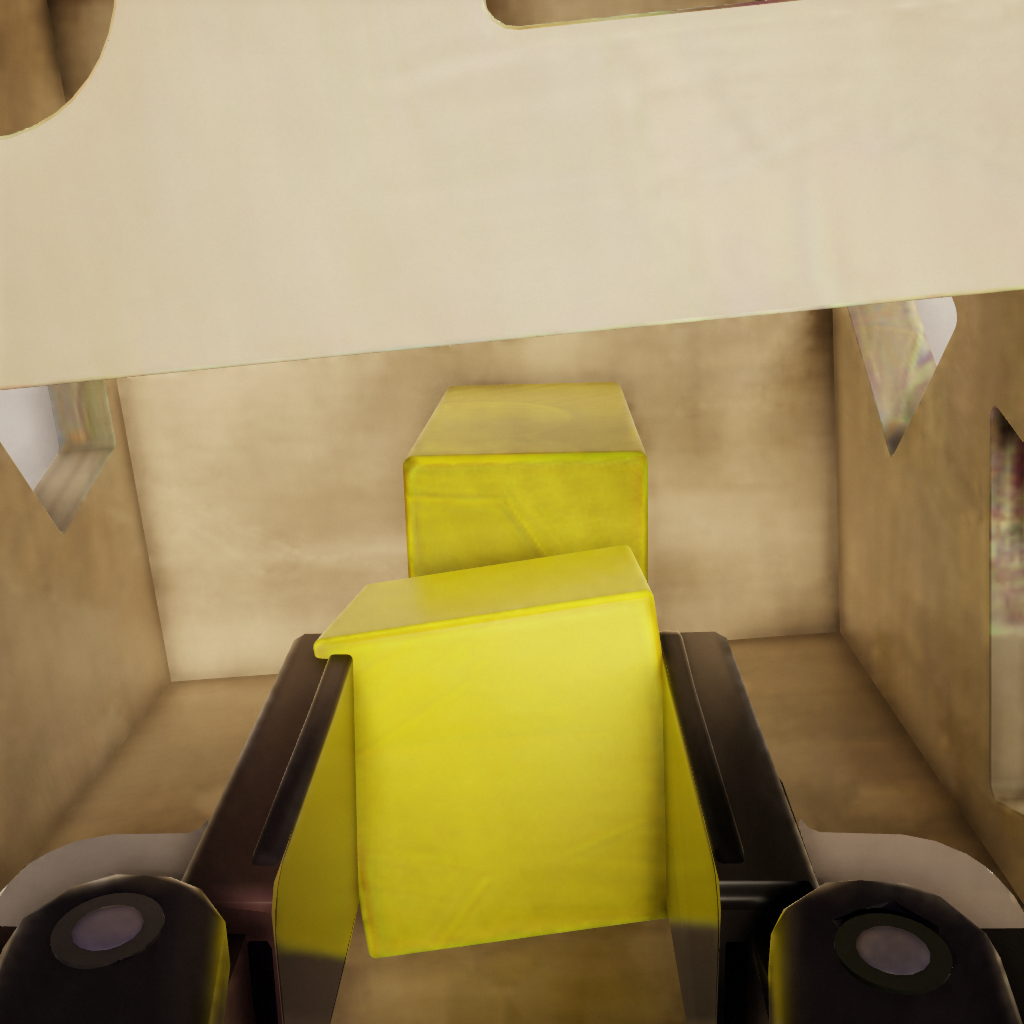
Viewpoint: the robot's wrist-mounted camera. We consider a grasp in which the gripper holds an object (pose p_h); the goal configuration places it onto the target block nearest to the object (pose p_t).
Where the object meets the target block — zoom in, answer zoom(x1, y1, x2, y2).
zoom(170, 440, 750, 1020)
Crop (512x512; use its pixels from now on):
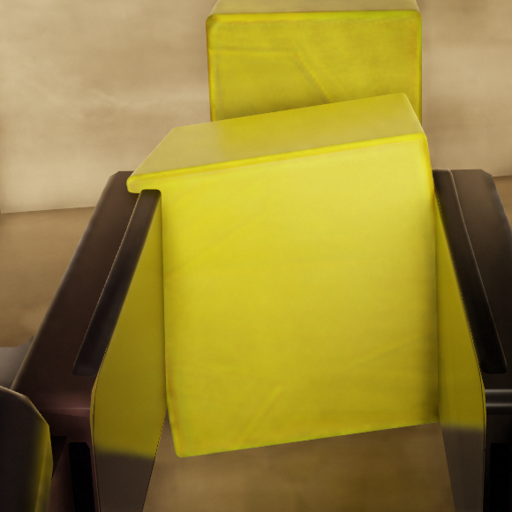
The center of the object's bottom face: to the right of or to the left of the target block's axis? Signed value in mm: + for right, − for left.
-0.2
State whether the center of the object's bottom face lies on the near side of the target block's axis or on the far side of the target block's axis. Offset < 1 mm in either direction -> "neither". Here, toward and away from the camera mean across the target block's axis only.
far side
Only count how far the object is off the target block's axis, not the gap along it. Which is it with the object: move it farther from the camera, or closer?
Move it closer to the camera, 9.0 mm.
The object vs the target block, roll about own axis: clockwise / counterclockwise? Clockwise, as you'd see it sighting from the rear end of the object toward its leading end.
counterclockwise
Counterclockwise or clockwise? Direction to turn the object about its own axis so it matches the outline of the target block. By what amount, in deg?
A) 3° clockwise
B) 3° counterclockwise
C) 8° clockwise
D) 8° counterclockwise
C
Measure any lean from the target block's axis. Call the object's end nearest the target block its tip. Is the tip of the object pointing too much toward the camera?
No
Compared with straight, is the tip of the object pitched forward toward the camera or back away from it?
The tip is pitched back away from the camera.
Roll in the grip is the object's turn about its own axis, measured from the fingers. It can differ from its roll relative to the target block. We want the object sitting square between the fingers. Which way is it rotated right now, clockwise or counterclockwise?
Right now it's rotated counterclockwise, by 9°.
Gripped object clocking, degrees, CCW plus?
+9°
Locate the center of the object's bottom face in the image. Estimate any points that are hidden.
[306, 222]
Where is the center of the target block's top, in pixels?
[315, 117]
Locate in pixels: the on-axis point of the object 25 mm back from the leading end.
[299, 290]
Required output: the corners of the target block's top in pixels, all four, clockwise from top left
[203, 15], [423, 10], [422, 214], [214, 216]
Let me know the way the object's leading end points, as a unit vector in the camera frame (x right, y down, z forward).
[0.03, -0.12, 0.99]
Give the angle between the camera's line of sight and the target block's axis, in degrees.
18°
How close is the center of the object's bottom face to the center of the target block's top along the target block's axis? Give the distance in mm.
15.0 mm
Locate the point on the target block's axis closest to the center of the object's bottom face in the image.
[312, 155]
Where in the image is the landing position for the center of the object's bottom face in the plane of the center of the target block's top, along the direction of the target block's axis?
[309, 178]
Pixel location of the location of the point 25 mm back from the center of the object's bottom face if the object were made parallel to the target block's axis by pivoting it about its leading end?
[298, 324]
